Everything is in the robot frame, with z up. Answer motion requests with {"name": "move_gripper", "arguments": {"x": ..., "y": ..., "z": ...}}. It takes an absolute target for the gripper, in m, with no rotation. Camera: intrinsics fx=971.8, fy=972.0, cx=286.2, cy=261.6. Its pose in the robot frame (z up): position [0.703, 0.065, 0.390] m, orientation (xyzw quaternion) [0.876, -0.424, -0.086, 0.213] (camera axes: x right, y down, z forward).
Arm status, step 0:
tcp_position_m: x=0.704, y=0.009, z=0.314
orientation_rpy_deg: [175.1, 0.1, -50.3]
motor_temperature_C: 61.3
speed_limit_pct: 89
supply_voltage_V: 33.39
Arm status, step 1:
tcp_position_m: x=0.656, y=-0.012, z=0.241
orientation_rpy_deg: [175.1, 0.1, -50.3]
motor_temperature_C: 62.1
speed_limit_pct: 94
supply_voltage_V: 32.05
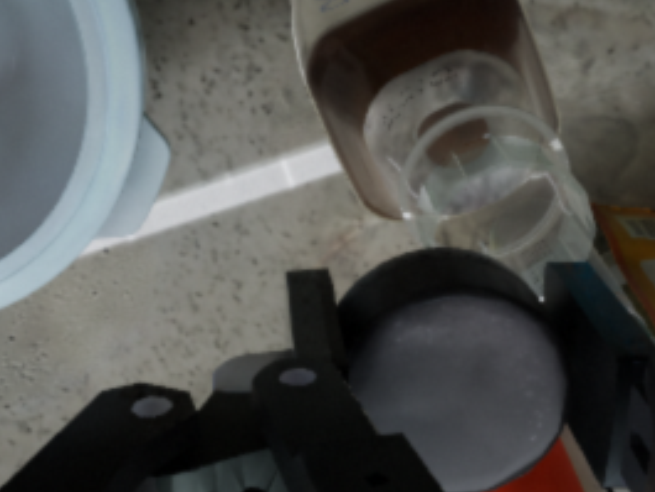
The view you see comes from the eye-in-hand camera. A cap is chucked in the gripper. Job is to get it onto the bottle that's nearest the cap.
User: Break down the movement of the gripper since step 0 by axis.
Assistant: x=-0.048, y=-0.021, z=-0.073
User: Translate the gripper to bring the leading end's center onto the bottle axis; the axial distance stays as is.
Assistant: {"name": "move_gripper", "arguments": {"x": 0.674, "y": -0.023, "z": 0.241}}
